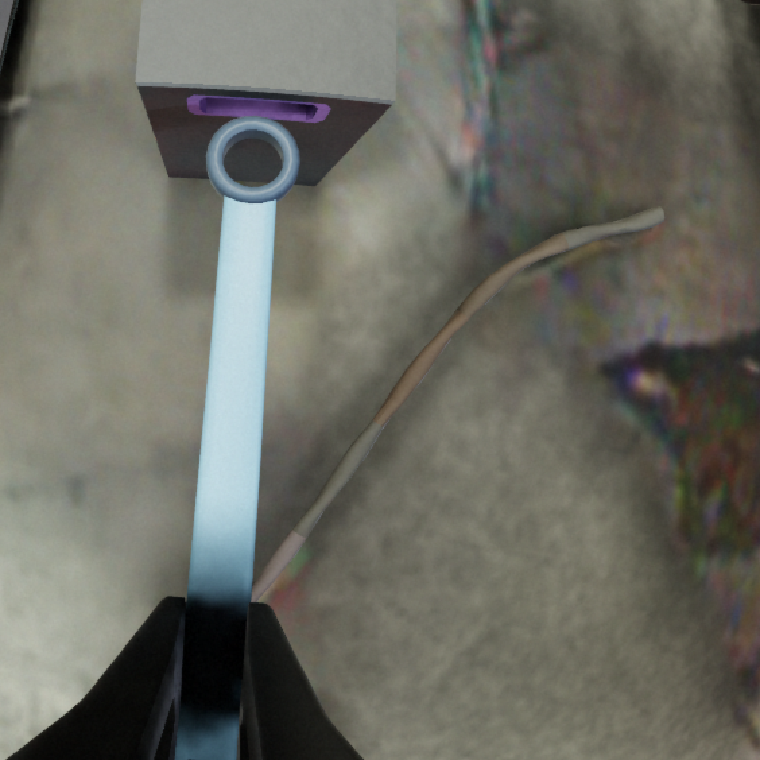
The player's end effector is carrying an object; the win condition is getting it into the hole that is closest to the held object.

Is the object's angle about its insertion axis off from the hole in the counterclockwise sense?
Yes.
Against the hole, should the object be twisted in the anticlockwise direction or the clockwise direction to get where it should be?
clockwise
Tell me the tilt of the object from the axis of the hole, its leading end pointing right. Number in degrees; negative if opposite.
1
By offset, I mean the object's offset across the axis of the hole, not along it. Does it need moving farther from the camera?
Yes.
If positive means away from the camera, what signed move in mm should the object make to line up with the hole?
+5.5 mm
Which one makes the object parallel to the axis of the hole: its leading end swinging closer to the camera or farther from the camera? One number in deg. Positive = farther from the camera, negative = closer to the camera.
-6
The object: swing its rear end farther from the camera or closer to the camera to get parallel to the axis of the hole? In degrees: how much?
farther, 6°
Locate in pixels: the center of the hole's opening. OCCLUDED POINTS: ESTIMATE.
(257, 108)
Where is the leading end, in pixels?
(256, 119)
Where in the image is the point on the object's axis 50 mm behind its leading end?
(230, 453)
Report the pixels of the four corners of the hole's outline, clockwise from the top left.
(199, 97), (320, 105), (311, 120), (200, 113)
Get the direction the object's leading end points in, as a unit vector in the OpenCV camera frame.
[0.08, -1.00, -0.04]
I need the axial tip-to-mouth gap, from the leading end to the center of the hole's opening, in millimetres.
3.2 mm
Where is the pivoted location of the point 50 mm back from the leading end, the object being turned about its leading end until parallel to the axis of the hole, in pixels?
(237, 448)
